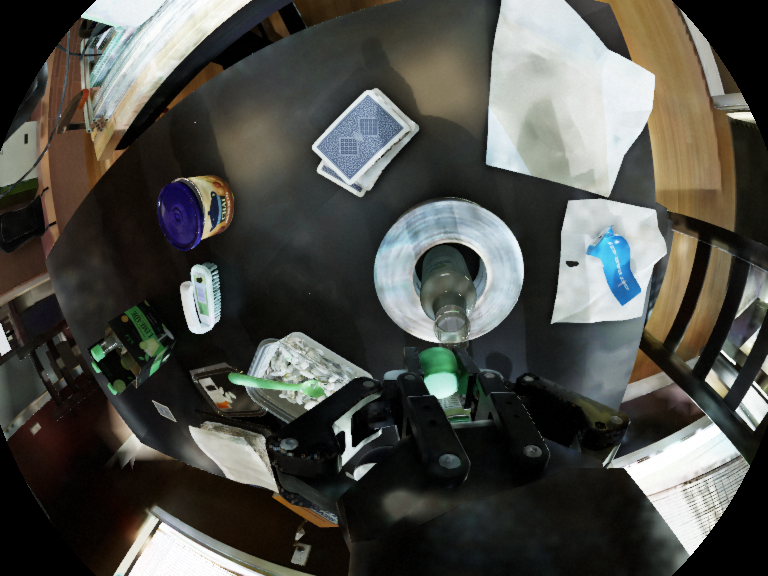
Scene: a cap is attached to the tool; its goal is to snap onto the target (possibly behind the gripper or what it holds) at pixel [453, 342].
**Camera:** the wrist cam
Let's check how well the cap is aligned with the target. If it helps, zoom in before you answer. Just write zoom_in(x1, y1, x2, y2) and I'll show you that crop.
zoom_in(380, 310, 480, 410)
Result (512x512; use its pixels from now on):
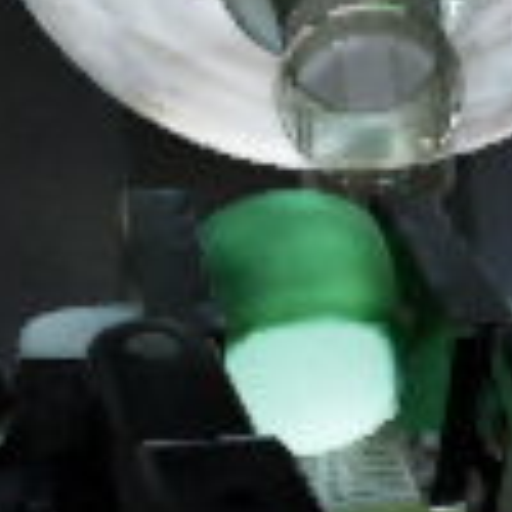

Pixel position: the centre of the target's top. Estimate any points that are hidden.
(377, 167)

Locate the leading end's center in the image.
(280, 269)

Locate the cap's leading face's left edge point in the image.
(172, 285)

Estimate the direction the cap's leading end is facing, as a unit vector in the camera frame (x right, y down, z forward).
[0.01, -0.48, 0.88]

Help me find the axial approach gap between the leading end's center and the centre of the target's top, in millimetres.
14.9

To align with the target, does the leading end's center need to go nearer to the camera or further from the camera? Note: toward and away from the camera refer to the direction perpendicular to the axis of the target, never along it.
nearer

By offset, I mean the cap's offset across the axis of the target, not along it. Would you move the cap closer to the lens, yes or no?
Yes

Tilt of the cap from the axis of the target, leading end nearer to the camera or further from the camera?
nearer

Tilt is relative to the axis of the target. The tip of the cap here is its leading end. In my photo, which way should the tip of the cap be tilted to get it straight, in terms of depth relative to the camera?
Away from the camera

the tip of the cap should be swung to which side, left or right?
right

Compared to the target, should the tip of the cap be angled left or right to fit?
Right.
